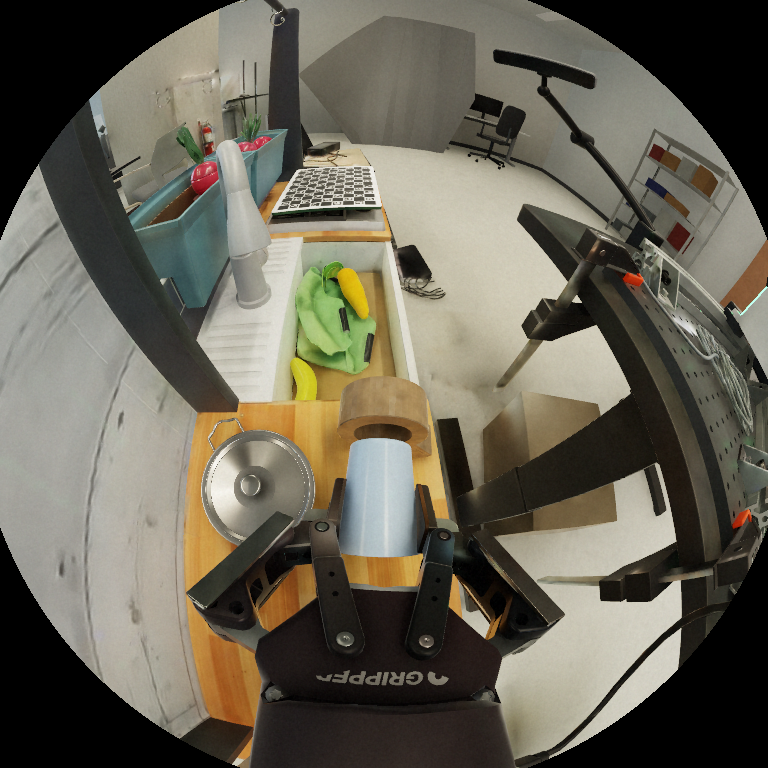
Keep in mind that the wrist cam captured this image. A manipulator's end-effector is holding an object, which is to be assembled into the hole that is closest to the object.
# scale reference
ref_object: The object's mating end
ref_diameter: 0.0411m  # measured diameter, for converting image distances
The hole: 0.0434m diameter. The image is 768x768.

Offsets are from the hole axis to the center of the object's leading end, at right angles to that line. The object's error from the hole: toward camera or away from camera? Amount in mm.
Toward camera, 27.0 mm.
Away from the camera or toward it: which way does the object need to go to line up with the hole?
away
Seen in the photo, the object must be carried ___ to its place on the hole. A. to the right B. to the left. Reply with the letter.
A
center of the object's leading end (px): (380,446)
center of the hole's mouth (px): (382,435)
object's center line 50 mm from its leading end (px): (378,527)
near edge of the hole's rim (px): (383,423)
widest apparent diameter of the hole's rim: 59 px
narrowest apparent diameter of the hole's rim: 21 px
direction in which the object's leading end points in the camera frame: [0.02, -0.87, 0.49]
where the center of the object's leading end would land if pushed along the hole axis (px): (381,420)
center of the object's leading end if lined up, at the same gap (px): (382,459)
